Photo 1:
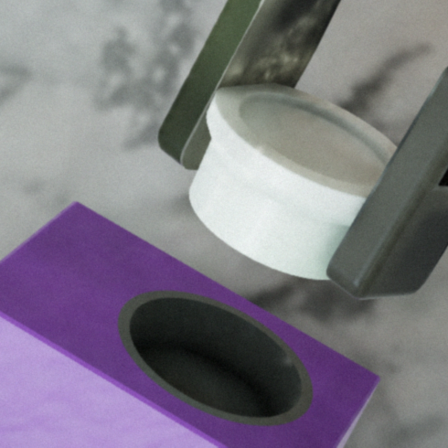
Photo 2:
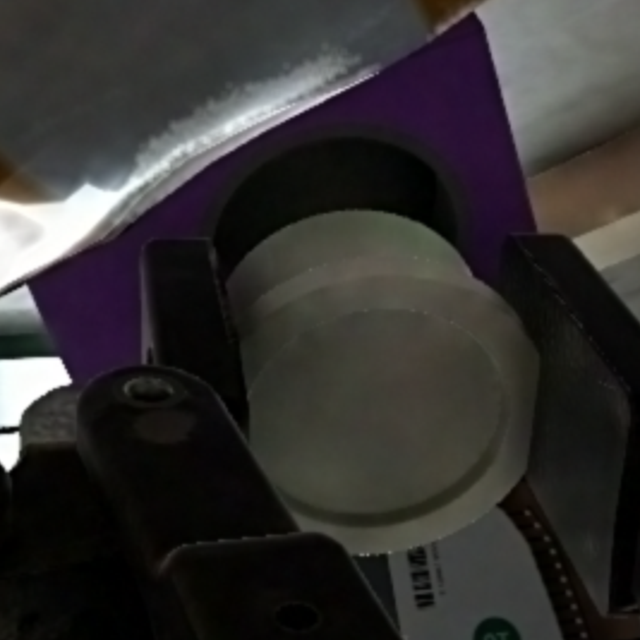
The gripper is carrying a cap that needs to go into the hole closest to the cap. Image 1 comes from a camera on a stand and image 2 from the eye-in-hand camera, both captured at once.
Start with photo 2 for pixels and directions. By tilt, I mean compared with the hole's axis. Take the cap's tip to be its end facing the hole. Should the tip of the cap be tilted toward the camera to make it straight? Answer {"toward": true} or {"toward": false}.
{"toward": true}
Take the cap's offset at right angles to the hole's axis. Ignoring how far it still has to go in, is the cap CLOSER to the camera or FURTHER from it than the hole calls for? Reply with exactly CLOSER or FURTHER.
CLOSER
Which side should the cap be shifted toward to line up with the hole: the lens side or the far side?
the far side
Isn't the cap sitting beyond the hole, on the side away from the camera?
No
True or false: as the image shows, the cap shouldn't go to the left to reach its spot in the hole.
True
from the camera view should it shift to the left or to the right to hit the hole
to the right
